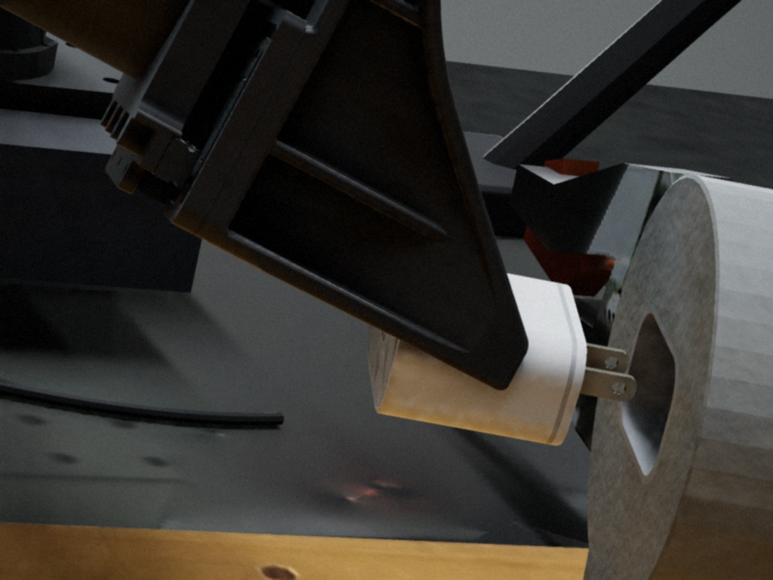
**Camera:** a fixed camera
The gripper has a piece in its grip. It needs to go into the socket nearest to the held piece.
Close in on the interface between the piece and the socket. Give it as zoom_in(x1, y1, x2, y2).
zoom_in(460, 210, 770, 520)
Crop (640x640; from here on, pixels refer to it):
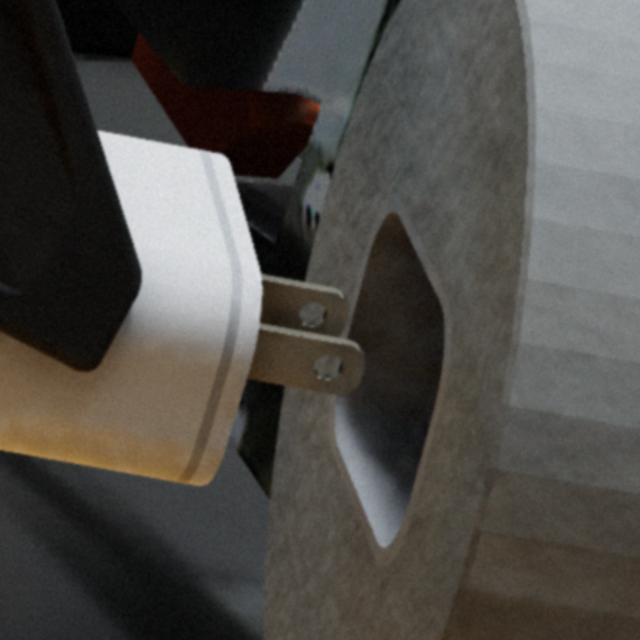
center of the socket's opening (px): [388, 376]
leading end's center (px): [354, 344]
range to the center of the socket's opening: 70.7 cm
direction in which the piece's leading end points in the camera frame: [0.97, 0.18, 0.16]
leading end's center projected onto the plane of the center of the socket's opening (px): [393, 351]
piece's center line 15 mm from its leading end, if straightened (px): [223, 321]

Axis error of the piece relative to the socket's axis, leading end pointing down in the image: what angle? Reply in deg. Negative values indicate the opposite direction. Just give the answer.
0

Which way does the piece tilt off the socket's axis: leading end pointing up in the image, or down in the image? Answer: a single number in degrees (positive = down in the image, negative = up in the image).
0

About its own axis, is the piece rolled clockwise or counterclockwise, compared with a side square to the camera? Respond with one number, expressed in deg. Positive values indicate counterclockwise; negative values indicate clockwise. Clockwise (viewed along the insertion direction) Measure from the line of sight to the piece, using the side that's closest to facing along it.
-25

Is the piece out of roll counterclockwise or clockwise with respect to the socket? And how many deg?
6° clockwise

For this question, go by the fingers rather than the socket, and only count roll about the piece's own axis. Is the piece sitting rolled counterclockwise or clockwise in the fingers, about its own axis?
clockwise
